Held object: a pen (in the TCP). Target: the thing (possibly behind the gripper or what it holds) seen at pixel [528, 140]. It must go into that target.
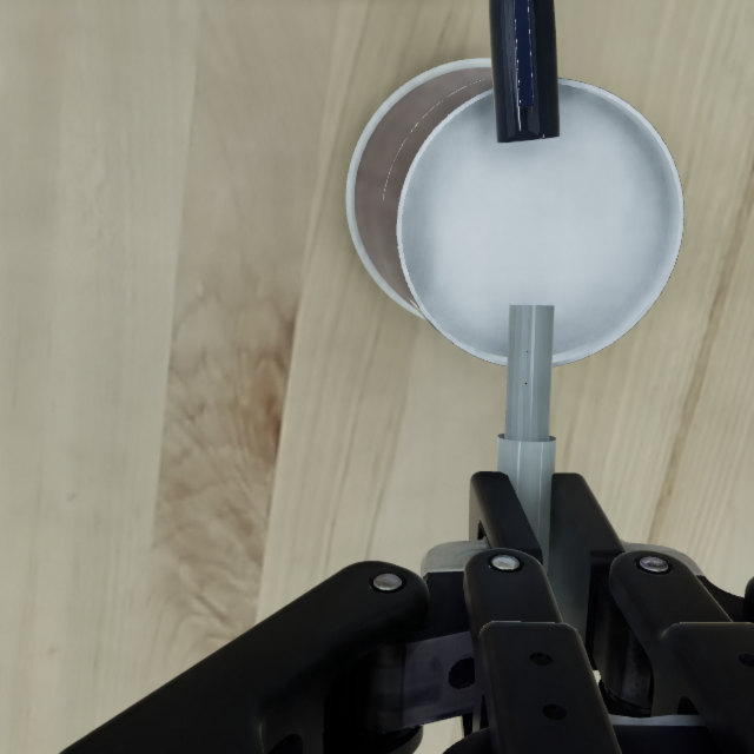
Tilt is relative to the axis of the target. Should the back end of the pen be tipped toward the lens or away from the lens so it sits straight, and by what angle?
Away from the lens, 11°
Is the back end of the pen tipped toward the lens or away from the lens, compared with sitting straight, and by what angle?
Toward the lens, 11°
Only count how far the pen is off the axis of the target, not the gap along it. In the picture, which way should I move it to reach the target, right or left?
right
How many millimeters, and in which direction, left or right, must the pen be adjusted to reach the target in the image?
1.1 mm, right
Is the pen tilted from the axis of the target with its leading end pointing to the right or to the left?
right
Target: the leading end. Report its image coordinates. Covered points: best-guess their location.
(531, 305)
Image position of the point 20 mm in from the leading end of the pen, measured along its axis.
(527, 404)
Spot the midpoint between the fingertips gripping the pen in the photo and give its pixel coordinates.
(522, 515)
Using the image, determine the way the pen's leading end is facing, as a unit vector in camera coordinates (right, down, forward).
[0.02, -1.00, -0.09]
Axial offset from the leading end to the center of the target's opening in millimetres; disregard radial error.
31.6 mm
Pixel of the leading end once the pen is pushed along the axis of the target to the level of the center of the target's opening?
(522, 141)
